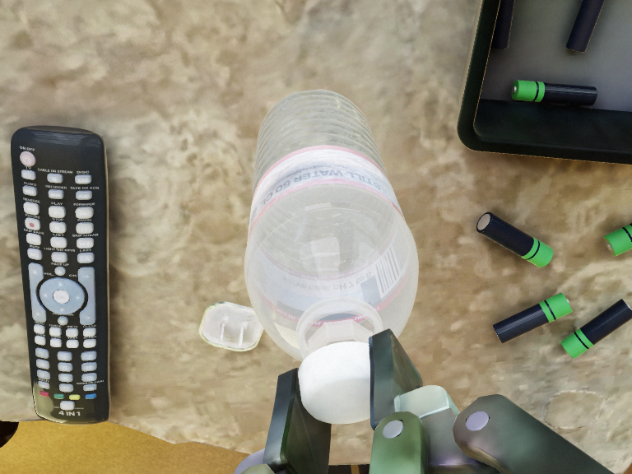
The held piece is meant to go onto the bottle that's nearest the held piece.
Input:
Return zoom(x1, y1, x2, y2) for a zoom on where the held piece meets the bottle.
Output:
zoom(260, 280, 420, 440)
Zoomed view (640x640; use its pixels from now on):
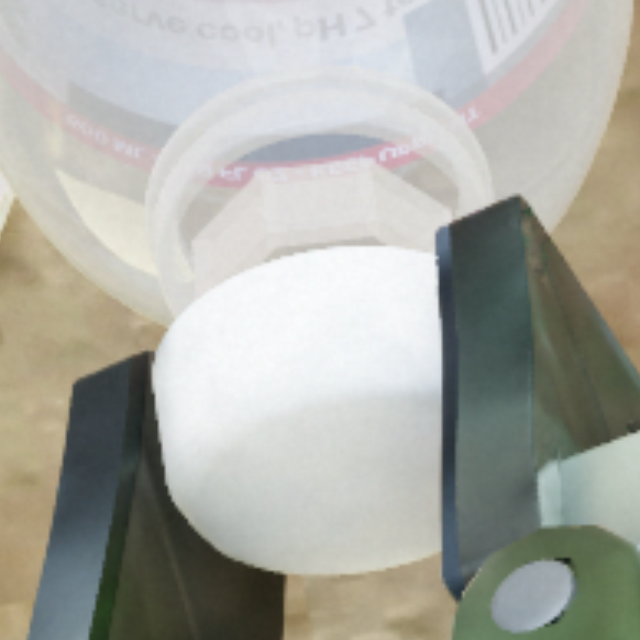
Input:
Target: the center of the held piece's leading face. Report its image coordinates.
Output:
[334, 357]
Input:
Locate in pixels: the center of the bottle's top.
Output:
[333, 331]
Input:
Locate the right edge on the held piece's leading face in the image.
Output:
[516, 329]
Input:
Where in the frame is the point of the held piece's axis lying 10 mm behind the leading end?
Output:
[354, 475]
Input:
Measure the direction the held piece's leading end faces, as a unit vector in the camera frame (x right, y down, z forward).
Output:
[-0.11, -0.68, 0.72]
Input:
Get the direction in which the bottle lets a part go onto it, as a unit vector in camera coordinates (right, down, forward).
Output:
[-0.05, -0.49, 0.87]
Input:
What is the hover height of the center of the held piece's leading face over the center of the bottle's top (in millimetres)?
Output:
5 mm
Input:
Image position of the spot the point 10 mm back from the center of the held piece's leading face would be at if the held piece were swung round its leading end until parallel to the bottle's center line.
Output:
[347, 452]
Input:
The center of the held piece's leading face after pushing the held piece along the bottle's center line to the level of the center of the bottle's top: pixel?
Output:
[328, 309]
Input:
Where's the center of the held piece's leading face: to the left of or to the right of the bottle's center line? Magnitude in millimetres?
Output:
0 mm
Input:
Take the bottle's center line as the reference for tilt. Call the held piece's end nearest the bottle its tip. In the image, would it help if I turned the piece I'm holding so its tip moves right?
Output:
Yes
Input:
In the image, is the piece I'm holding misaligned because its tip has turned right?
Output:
No
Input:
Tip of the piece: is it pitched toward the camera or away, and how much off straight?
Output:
Toward, 14°
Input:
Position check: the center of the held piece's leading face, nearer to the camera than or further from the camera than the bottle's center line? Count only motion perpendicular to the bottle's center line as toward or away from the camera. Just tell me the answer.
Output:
nearer
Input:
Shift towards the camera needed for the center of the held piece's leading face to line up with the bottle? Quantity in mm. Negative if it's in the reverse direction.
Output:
-2
